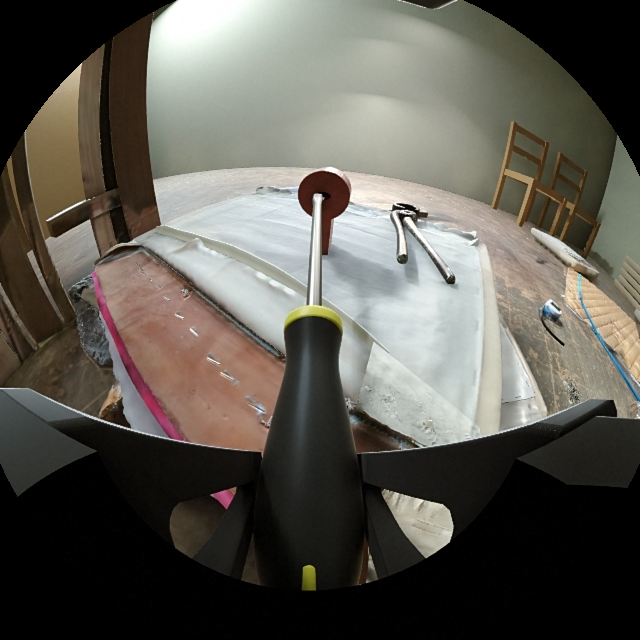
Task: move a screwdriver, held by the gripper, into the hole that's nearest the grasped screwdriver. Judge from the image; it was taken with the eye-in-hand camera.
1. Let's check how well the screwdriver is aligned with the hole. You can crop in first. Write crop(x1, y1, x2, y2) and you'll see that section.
crop(270, 160, 370, 260)
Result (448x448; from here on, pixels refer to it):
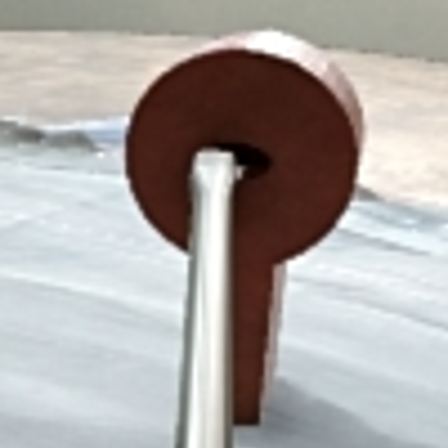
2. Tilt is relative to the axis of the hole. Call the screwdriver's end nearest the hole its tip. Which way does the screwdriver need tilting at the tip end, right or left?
Right
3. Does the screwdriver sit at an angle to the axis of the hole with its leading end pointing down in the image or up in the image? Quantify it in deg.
up, 9 degrees
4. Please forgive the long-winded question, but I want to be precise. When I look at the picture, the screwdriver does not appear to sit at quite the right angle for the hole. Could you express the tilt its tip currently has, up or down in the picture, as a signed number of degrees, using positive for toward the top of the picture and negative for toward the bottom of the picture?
+9°
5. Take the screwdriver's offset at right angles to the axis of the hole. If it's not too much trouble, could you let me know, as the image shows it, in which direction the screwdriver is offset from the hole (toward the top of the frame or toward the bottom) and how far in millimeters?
Toward the top of the frame, 1.7 mm
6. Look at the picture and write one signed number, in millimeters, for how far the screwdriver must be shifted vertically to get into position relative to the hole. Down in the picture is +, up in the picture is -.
+1.7 mm
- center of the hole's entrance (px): [238, 160]
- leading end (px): [214, 154]
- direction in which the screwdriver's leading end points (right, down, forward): [0.01, -0.77, 0.64]
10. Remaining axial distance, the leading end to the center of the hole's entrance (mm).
Hard to tell when looking along the axis: roughly 0 to 8 mm. A side view would help.
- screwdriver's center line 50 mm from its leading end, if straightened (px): [164, 213]
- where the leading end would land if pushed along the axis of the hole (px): [216, 152]
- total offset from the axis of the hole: 5.1 mm
